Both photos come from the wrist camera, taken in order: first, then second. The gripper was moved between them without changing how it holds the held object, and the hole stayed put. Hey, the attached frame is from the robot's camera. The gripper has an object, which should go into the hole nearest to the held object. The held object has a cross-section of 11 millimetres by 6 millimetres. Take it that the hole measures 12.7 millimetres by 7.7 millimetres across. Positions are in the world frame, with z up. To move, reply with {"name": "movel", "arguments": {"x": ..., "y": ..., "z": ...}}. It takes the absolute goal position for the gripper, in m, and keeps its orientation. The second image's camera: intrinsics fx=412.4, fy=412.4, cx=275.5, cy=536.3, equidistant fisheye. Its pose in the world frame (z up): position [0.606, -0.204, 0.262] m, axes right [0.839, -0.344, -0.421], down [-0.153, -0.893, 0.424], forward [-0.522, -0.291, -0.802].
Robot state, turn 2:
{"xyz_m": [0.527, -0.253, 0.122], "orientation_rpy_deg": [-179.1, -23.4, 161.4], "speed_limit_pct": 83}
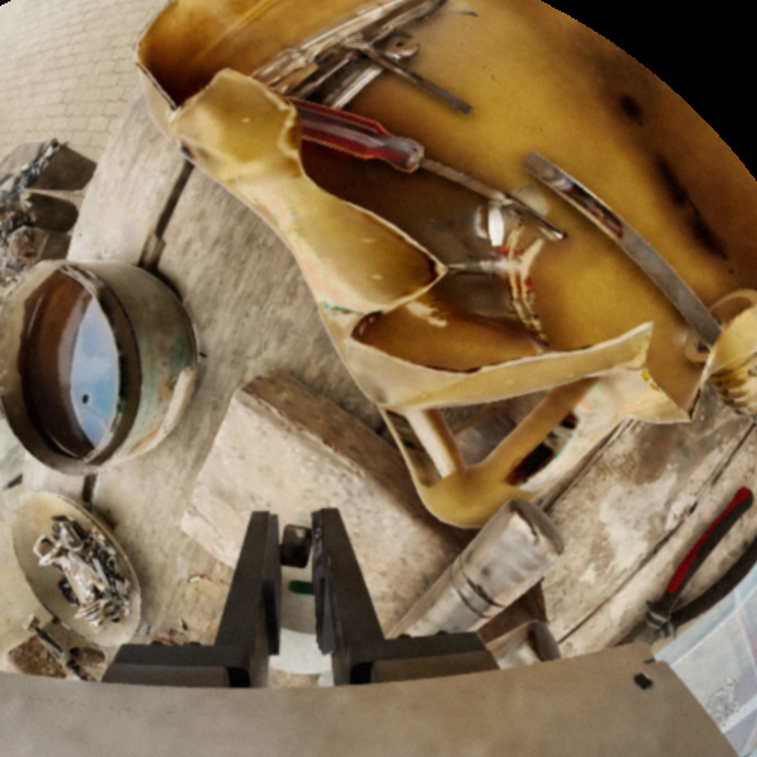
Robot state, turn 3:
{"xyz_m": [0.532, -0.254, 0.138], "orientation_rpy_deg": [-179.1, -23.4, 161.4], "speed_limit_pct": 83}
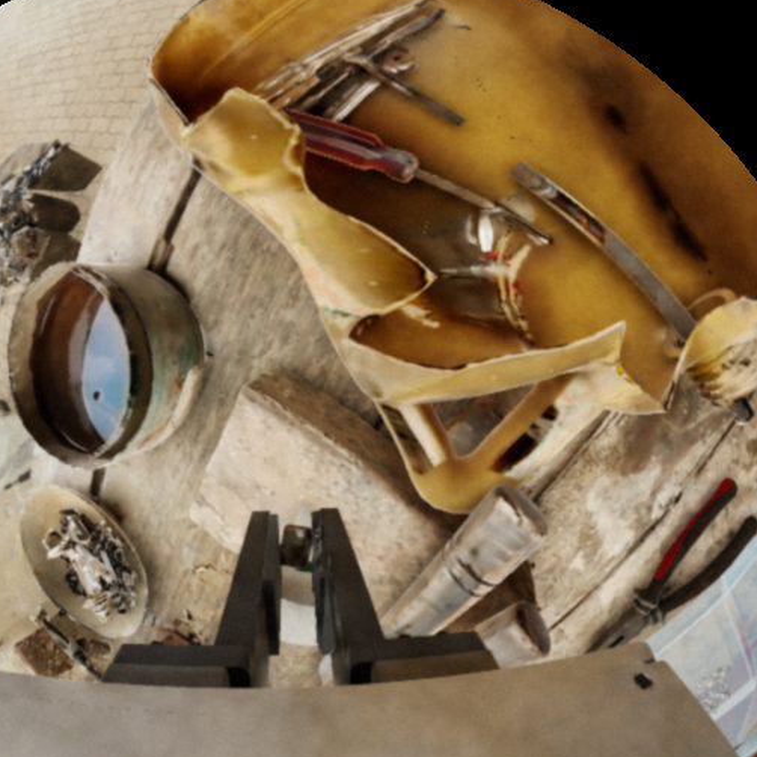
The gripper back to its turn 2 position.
{"name": "movel", "arguments": {"x": 0.527, "y": -0.253, "z": 0.122}}

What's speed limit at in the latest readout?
83%
